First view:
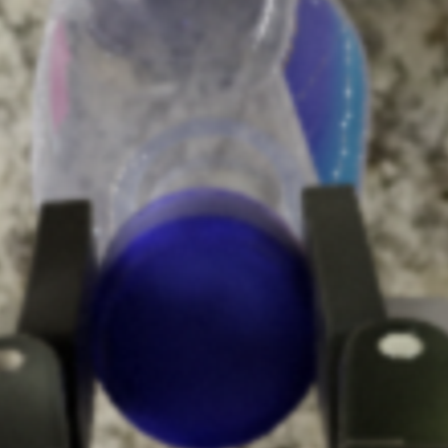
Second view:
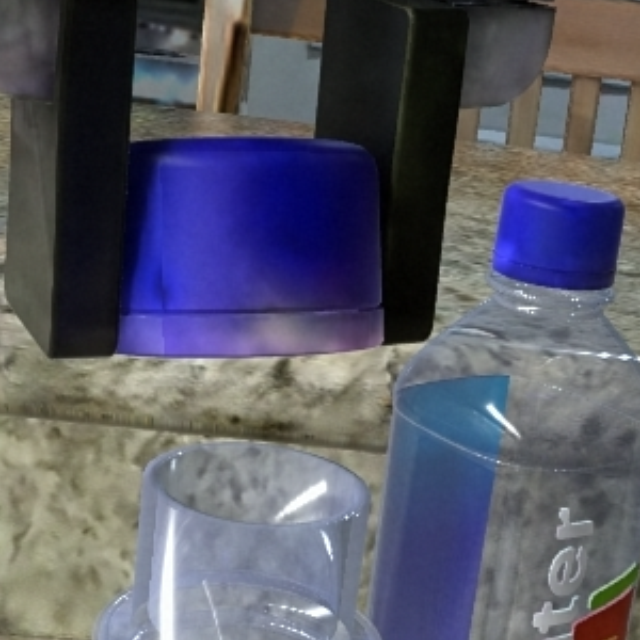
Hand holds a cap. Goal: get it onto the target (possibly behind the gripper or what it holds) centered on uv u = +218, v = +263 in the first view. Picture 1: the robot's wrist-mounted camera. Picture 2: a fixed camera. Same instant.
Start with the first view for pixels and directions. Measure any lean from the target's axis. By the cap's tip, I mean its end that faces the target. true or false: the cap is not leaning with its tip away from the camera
false
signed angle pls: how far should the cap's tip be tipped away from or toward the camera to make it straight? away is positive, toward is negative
-13.9°
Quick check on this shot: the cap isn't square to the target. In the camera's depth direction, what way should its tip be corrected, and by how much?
Toward the camera, 13.9°
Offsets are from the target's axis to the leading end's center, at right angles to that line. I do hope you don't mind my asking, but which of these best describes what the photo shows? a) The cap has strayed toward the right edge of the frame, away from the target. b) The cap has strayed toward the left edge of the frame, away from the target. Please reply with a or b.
b
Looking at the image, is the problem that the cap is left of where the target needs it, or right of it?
It's left of it.
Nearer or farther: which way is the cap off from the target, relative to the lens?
Nearer
